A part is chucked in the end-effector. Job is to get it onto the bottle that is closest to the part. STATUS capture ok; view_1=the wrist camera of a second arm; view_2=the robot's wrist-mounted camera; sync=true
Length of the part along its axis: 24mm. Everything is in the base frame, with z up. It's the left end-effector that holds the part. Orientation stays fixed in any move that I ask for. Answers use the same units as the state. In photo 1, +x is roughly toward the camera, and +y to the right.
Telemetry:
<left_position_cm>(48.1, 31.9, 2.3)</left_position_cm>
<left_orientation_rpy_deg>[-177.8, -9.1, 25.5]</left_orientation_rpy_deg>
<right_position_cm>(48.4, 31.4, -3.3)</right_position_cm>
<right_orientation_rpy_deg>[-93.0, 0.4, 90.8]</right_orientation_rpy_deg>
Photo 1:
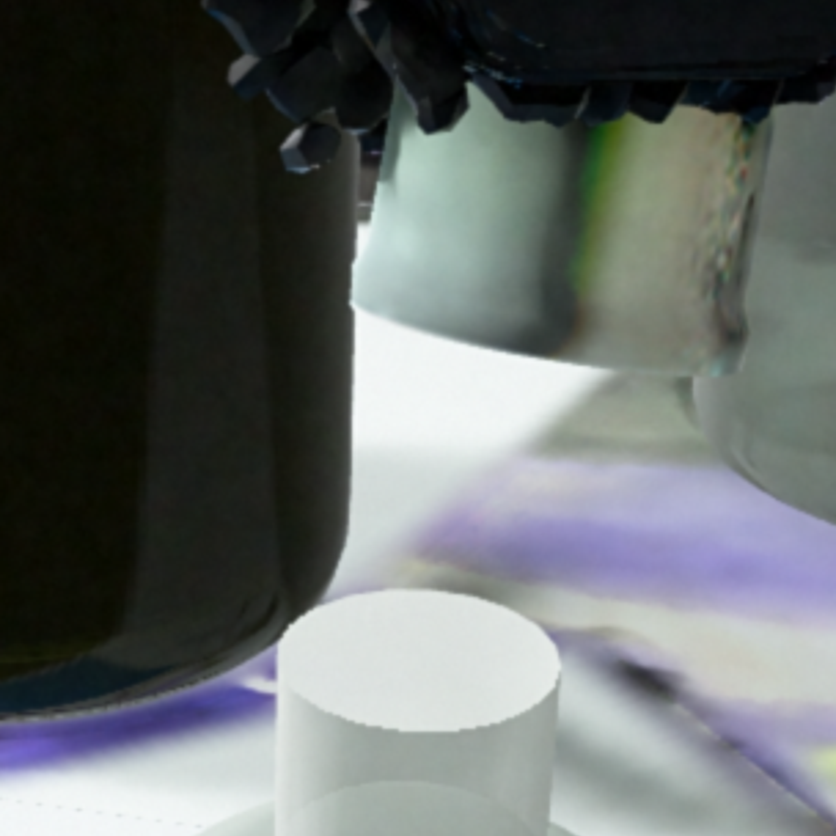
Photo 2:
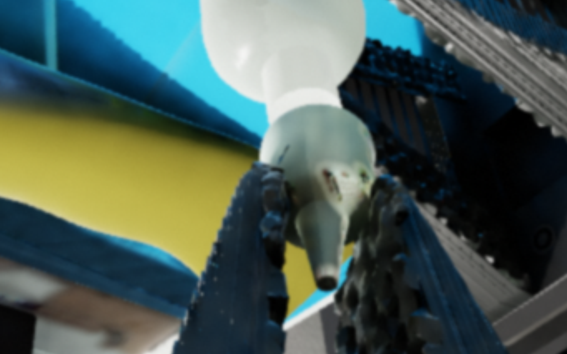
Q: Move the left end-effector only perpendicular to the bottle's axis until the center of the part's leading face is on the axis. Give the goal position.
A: (48.4, 31.5, 2.3)
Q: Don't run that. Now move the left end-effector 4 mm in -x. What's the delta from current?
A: (-0.4, 0.0, 0.0)
